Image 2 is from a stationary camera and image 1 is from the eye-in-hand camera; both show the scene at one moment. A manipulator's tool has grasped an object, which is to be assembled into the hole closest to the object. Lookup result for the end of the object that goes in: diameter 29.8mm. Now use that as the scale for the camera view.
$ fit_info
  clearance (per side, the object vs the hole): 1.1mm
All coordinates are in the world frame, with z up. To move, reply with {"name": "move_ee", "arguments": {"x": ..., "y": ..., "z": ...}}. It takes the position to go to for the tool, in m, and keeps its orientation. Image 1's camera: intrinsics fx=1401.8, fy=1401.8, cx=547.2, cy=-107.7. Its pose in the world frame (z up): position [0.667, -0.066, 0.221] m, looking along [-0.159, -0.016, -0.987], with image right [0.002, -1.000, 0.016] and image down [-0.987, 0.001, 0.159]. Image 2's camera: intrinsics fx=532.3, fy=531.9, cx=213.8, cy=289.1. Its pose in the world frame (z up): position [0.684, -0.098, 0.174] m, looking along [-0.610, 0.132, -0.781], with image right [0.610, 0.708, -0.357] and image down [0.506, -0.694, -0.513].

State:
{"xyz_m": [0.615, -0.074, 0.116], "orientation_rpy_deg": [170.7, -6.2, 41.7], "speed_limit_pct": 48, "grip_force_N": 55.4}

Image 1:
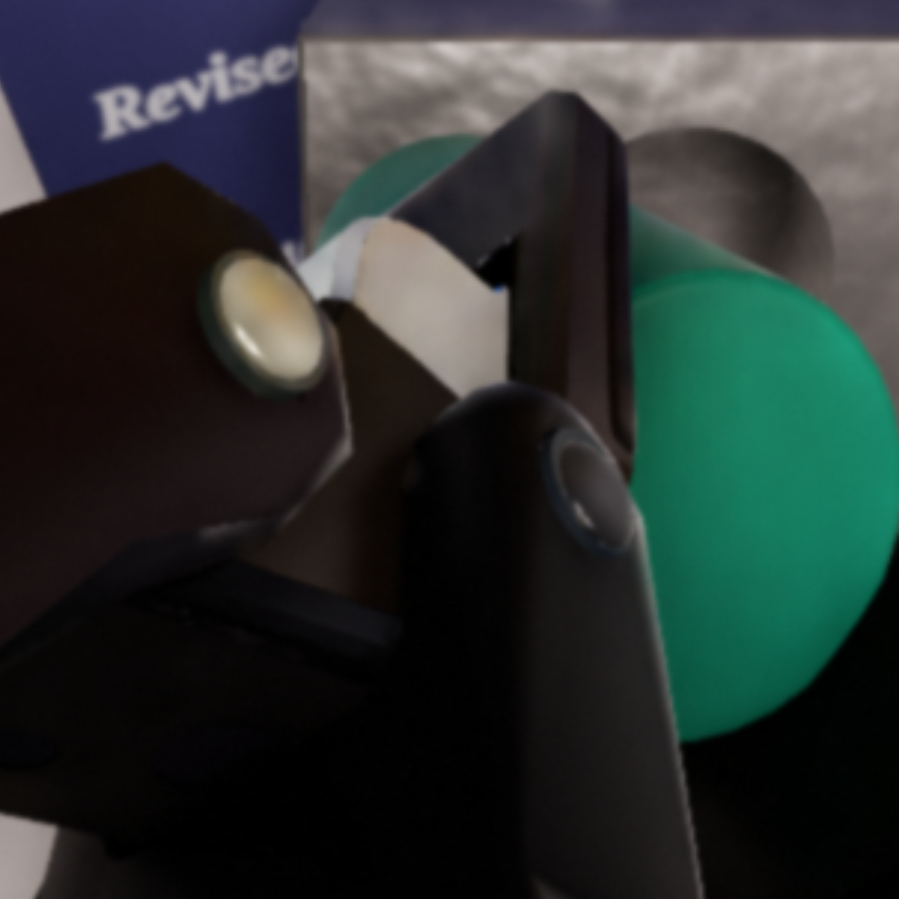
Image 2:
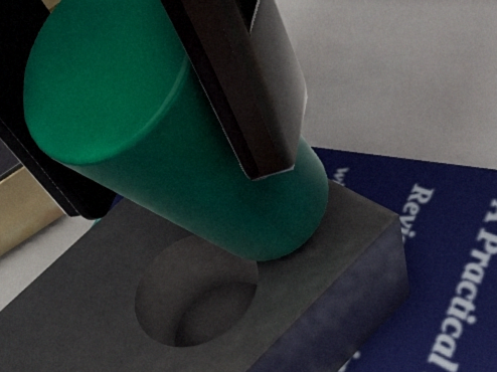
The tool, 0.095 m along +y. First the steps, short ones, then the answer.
Now at [0.615, -0.074, 0.116]
Move by [0.000, 0.095, 0.000]
x: 0.615 + 0.000 = 0.615
y: -0.074 + 0.095 = 0.021
z: 0.116 + 0.000 = 0.116
=> {"name": "move_ee", "arguments": {"x": 0.615, "y": 0.021, "z": 0.116}}
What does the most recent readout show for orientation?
[170.7, -6.2, 41.7]
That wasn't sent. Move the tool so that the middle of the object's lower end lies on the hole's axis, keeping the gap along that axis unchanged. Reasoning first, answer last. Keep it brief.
Now at [0.615, -0.074, 0.116]
Move by [-0.002, -0.026, 0.000]
x: 0.615 - 0.002 = 0.613
y: -0.074 - 0.026 = -0.100
z: 0.116 + 0.000 = 0.116
=> {"name": "move_ee", "arguments": {"x": 0.613, "y": -0.100, "z": 0.116}}
